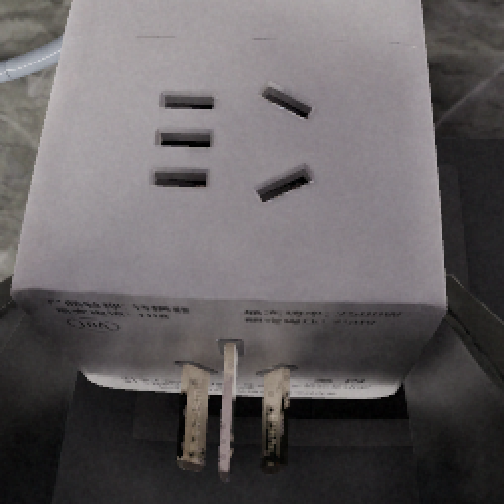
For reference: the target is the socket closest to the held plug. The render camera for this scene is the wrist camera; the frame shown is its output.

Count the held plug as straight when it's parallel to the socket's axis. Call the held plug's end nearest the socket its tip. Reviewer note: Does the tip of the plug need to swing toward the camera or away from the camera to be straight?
The tip needs to swing 6° toward the camera.
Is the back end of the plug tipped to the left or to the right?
right
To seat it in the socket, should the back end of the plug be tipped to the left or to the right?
left
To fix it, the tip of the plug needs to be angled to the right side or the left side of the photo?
It needs to be angled to the right side.
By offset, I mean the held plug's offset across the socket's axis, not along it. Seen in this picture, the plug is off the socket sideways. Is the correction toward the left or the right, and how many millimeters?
Toward the right, 12.6 mm
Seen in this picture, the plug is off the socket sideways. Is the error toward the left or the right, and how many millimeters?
Toward the left, 12.6 mm
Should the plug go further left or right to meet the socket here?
right
